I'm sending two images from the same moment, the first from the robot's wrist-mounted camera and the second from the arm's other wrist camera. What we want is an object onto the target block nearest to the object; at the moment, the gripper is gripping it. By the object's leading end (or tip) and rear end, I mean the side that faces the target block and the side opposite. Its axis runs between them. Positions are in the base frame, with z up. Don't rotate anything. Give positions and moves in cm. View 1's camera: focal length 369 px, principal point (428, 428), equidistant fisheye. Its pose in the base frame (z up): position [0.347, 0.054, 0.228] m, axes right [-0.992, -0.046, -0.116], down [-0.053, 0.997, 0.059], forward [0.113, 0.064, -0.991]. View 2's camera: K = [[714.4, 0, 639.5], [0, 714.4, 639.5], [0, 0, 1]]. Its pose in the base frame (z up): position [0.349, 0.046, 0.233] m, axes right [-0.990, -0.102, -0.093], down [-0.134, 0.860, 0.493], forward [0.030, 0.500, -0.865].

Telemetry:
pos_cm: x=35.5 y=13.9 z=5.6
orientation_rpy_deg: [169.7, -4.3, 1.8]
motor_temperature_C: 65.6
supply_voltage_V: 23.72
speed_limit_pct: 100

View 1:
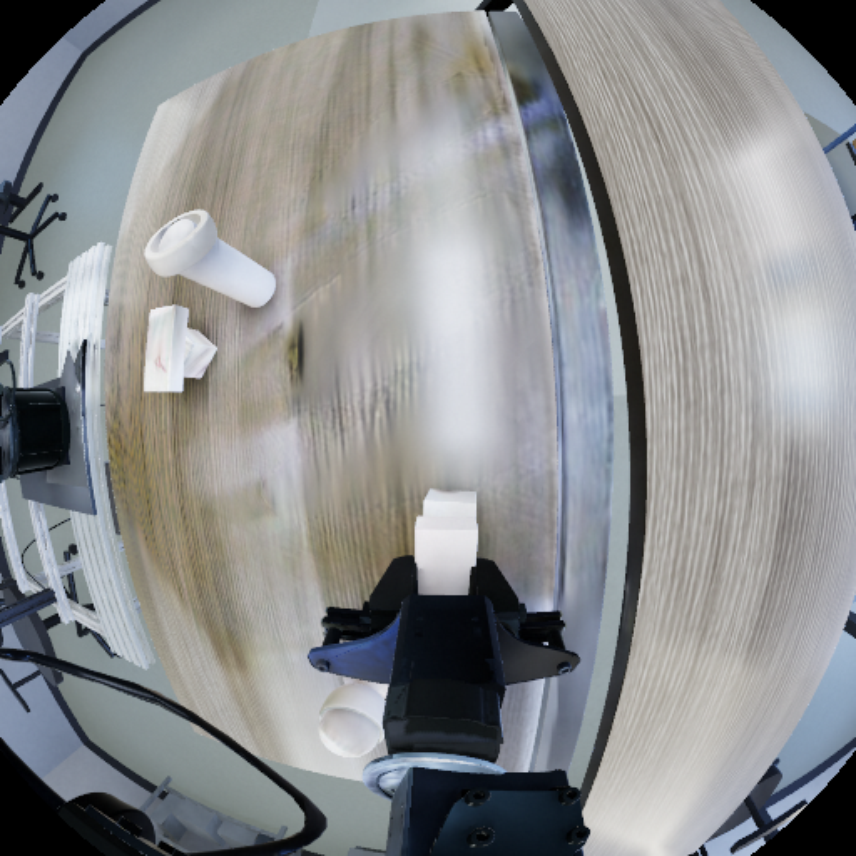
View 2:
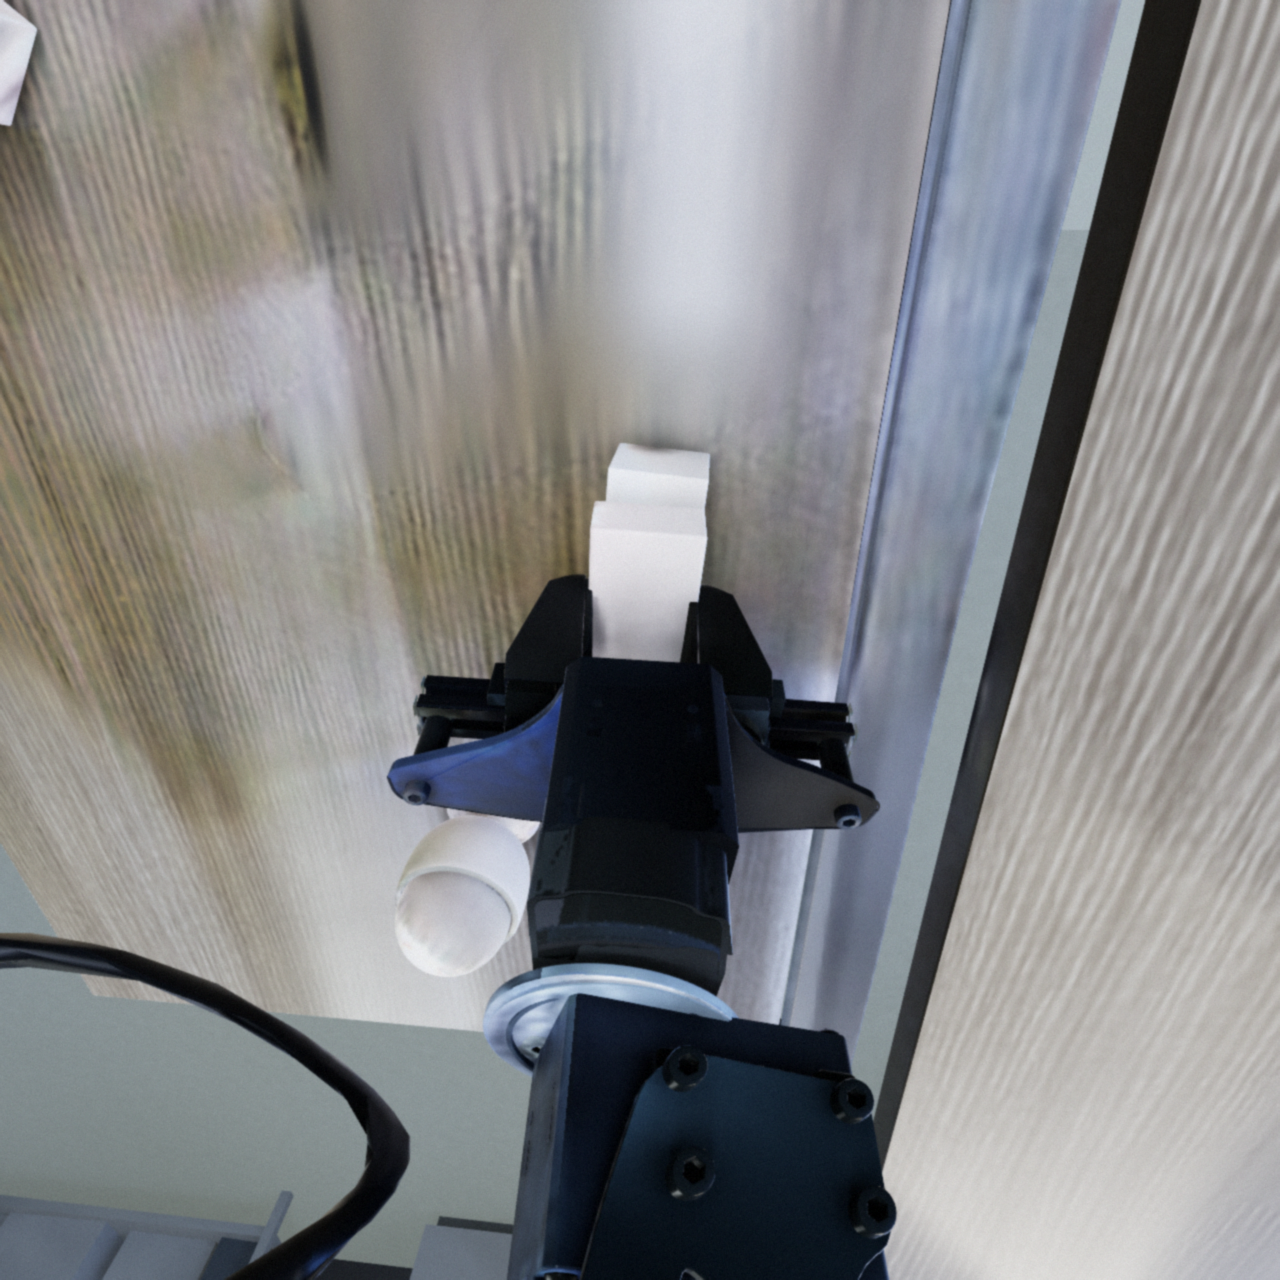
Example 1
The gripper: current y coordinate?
13.9 cm
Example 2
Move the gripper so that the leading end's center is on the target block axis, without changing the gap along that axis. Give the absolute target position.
x=35.5 y=13.9 z=5.6
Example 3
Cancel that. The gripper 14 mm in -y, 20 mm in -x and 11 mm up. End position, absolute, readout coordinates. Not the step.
x=33.5 y=12.5 z=6.7
